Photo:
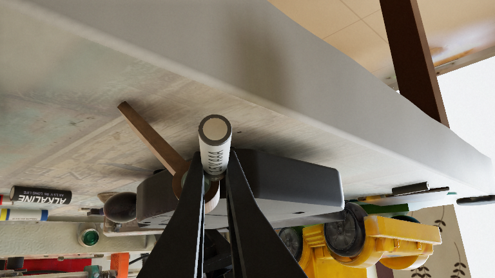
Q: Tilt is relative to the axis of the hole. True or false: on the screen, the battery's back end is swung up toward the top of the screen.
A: True
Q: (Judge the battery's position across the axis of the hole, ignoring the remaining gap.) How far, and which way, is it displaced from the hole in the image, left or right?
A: 8.5 mm right
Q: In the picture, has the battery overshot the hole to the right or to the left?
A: It has overshot to the right.
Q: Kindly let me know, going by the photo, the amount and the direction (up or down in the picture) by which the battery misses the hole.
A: Up, 2.2 mm
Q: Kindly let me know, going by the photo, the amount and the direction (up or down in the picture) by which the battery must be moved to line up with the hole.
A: Down, 2.2 mm
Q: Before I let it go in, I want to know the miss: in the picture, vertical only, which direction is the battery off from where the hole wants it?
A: Up
